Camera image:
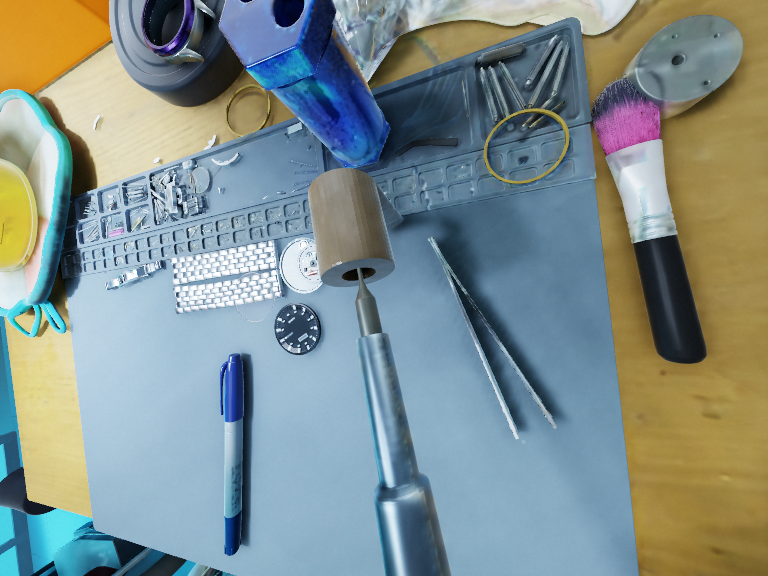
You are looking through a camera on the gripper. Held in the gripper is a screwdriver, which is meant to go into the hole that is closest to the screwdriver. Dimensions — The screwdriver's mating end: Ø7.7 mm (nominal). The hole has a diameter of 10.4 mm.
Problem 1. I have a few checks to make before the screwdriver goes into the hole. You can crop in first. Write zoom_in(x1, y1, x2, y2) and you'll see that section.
zoom_in(240, 160, 440, 360)
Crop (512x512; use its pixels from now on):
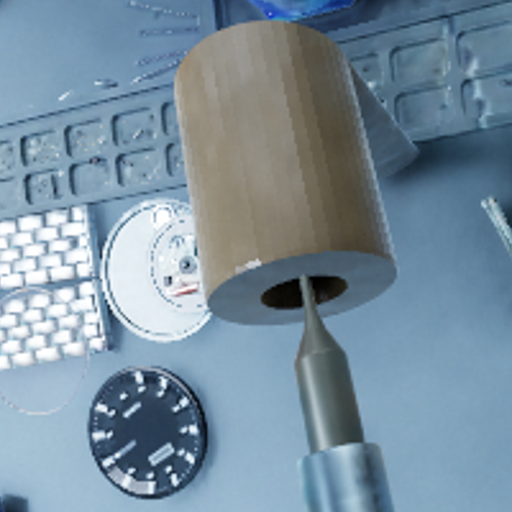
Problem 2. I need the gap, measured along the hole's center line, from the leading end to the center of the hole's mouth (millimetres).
2 mm
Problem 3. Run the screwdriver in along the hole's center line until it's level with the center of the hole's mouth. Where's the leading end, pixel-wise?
(301, 261)
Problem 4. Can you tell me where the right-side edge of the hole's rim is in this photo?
(347, 285)
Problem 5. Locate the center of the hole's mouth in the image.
(304, 293)
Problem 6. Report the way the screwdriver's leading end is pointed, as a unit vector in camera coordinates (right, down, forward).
[-0.21, -0.91, 0.36]
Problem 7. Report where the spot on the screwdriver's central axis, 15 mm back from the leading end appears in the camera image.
(332, 418)
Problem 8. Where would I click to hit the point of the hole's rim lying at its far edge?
(307, 307)
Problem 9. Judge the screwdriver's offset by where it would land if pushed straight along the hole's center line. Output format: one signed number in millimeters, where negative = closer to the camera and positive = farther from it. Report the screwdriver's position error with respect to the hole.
-10
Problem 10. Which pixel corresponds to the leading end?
(304, 276)
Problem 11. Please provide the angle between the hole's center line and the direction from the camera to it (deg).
70°
